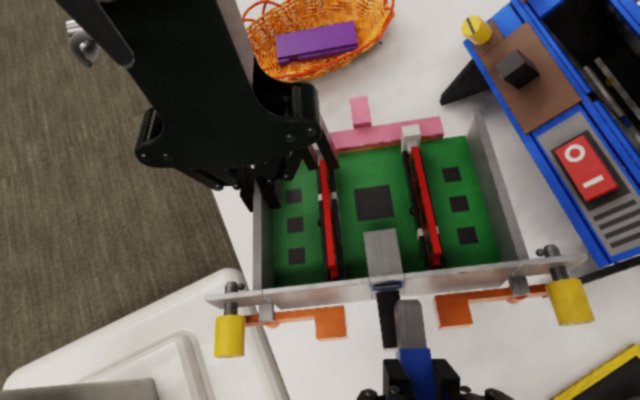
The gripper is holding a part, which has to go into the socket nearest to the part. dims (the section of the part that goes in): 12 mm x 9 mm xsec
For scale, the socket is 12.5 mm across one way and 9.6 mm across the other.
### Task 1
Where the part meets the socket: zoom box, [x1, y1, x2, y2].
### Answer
[310, 240, 470, 400]
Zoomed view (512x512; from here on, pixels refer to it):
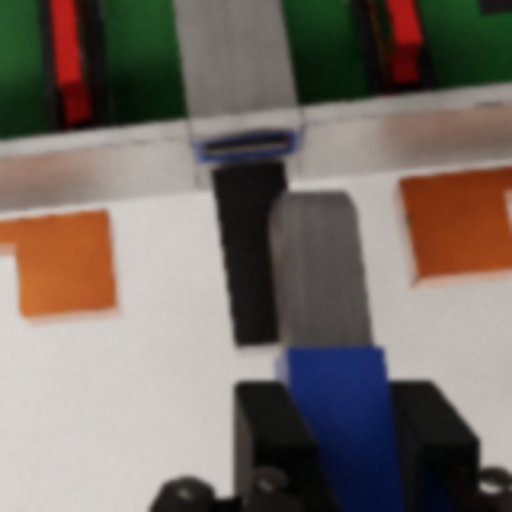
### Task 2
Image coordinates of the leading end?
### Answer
(309, 195)
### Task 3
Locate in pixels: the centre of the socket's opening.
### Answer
(247, 147)
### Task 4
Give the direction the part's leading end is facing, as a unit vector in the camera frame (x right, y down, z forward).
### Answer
[-0.01, -0.88, 0.48]
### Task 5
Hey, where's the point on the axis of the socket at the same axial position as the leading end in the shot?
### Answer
(255, 199)
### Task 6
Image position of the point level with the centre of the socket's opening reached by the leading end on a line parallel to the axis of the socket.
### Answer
(301, 144)
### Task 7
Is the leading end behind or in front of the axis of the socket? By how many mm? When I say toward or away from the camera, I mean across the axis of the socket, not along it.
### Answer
2.0 mm behind
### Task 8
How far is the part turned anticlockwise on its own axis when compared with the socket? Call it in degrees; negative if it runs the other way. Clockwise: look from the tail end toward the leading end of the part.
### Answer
-9
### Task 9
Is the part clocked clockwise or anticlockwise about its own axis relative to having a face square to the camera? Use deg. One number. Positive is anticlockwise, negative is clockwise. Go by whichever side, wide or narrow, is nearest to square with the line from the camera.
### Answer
-12
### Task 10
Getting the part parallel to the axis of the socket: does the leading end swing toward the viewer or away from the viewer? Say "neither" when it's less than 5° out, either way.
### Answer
neither
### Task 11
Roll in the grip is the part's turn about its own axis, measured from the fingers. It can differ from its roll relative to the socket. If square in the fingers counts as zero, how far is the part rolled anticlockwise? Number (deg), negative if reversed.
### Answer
0
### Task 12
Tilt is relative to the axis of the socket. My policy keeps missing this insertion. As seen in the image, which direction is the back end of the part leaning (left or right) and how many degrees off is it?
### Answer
Left, 3 degrees
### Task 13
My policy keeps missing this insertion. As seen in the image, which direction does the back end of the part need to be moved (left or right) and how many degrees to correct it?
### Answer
Right, 3 degrees
